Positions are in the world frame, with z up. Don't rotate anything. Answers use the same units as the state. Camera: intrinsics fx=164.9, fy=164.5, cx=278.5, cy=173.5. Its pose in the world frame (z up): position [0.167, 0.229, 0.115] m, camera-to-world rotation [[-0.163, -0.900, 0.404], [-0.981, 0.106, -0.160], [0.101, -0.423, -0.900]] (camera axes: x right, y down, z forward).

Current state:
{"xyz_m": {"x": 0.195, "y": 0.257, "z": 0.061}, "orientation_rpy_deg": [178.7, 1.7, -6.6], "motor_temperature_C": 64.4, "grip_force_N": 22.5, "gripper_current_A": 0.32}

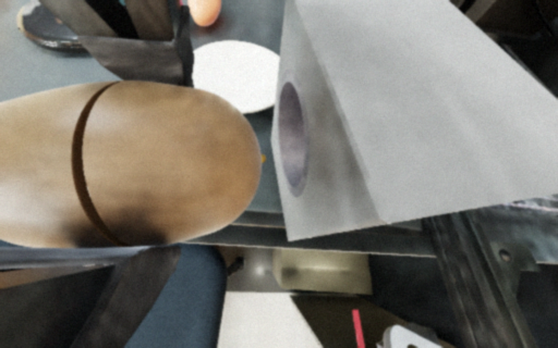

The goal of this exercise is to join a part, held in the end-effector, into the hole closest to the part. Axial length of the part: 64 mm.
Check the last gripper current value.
0.32 A
